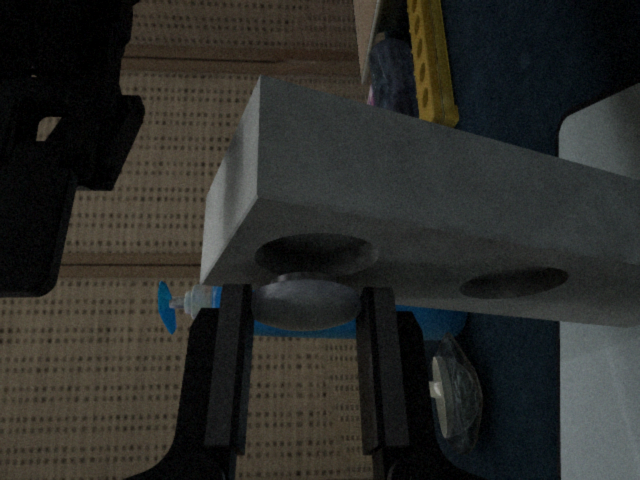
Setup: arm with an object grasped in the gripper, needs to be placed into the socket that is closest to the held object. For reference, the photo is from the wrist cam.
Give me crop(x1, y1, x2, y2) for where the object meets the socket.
crop(180, 160, 440, 420)
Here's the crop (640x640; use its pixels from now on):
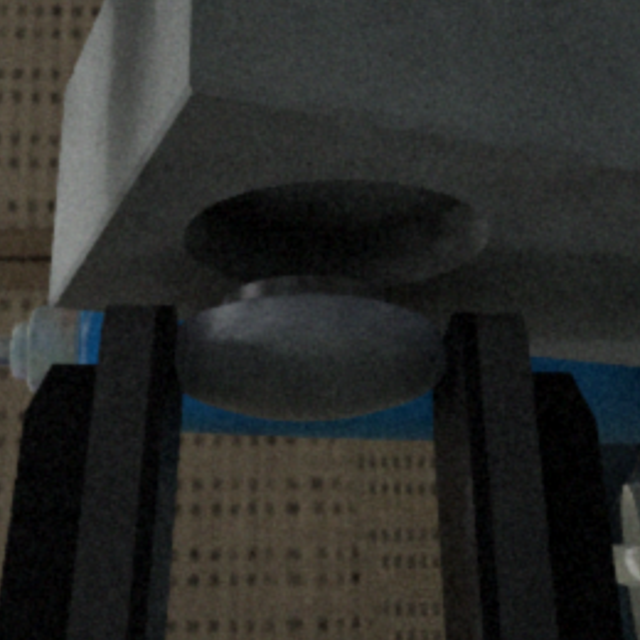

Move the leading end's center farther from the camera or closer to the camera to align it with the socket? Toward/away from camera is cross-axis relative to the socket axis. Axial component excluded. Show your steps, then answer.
Leading end at x=306, y=309, socket at x=336, y=242
Gap along the axis ≈ 2.7 mm
Pushed straight in, it lands at x=306, y=286
Its miss has a component of 43.9 px farther from the camera
Scale that way ≈ 3.24 px/mm
Offset = 43.9 / 3.24 = 13.5 mm
Answer: closer

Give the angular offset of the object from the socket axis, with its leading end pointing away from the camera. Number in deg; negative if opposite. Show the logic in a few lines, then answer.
Leading end at x=306, y=309
10 mm back along its center line: x=307, y=397
If it were straight, that would be at x=308, y=399
The difference has a component of 1.5 px closer to the camera
At about 2.24 px/mm, that's 1.5 / 2.24 = 0.7 mm
Its rear end leans asin(0.7 / 10) = 4° that way, so its leading end points farther from the camera
Answer: 4

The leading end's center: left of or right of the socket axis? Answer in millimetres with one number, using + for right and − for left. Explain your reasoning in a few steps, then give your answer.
Leading end at x=306, y=309, socket at x=336, y=242
Gap along the axis ≈ 2.7 mm
Pushed straight in, it lands at x=306, y=286
Its miss has a component of 30.7 px left
Scale that way ≈ 9.45 px/mm
Offset = 30.7 / 9.45 = 3.2 mm
Answer: -3.2
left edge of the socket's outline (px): x=184, y=244
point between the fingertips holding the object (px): x=311, y=398
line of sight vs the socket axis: 69°
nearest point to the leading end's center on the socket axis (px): x=337, y=267
